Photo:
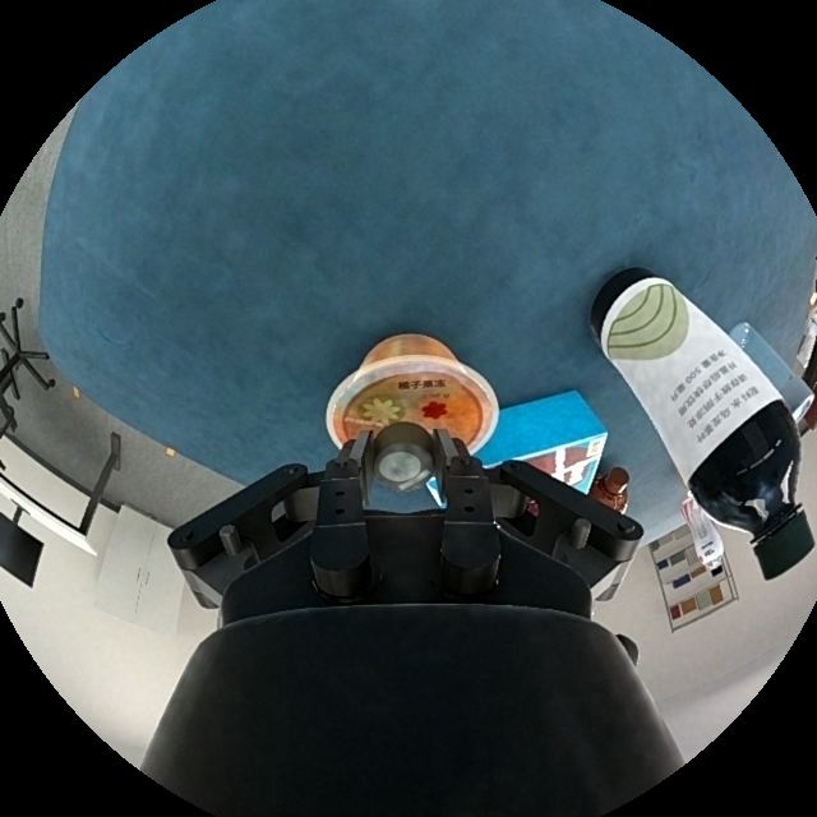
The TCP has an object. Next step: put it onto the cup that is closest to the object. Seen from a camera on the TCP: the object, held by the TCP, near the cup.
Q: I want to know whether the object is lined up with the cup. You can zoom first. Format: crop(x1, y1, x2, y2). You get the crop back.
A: crop(180, 150, 560, 530)
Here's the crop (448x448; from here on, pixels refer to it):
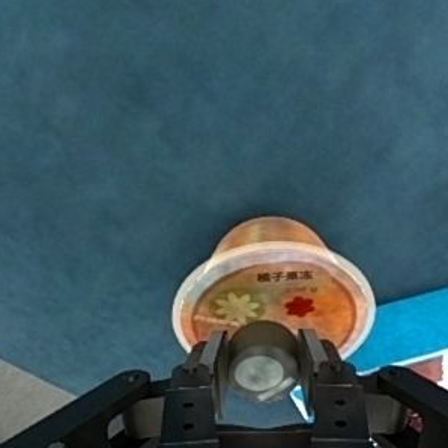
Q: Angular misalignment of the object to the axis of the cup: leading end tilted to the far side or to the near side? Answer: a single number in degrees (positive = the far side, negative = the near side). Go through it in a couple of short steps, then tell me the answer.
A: Leading end at (263, 350)
10 mm back along its center line: (263, 364)
If it were straight, that would be at (264, 369)
The difference has a component of 4.2 px to the near side
At about 1.35 px/mm, that's 4.2 / 1.35 = 3.1 mm
Its rear end leans asin(3.1 / 10) = 18° that way, so its leading end points to the far side
=> 18
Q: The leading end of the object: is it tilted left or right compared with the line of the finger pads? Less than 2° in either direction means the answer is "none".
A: none
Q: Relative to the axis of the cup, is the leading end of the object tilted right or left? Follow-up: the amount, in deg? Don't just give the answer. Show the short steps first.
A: Leading end at (263, 350)
10 mm back along its center line: (263, 364)
If it were straight, that would be at (264, 369)
The difference has a component of 0.1 px left
At about 2.43 px/mm, that's 0.1 / 2.43 = 0.0 mm
Its rear end leans asin(0.0 / 10) = 0° that way
=> 0°
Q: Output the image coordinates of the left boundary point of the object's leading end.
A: (227, 352)
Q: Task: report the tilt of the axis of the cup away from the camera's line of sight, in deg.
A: 50
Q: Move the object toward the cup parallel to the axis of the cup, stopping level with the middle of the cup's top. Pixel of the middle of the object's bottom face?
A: (262, 329)
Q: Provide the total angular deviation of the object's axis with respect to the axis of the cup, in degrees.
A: 18
